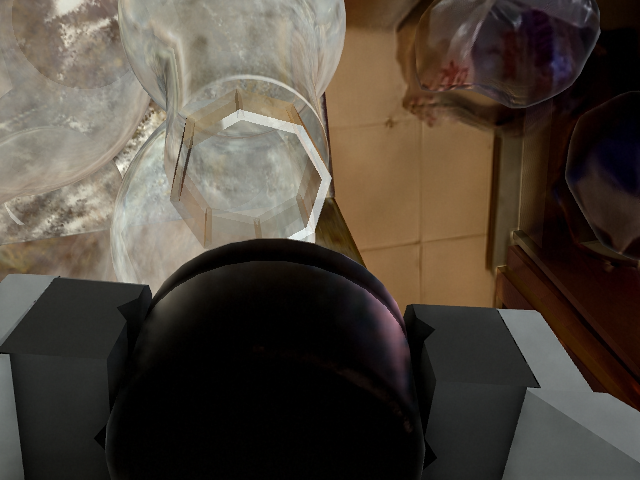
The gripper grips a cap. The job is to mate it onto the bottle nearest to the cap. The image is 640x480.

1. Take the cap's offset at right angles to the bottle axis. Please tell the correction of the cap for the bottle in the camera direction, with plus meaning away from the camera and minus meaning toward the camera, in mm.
-7.8 mm
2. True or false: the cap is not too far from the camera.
False
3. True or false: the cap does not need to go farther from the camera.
True
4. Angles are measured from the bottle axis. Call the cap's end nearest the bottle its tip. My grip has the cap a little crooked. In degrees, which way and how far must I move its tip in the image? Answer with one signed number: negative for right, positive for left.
9°
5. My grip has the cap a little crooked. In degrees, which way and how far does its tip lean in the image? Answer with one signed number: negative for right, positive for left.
-9°
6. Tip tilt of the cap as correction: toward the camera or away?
As correction, the tip should be tilted 5° away from the camera.
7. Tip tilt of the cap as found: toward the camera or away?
As found, the tip is tilted 5° toward the camera.
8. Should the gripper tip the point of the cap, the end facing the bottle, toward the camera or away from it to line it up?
Away from it
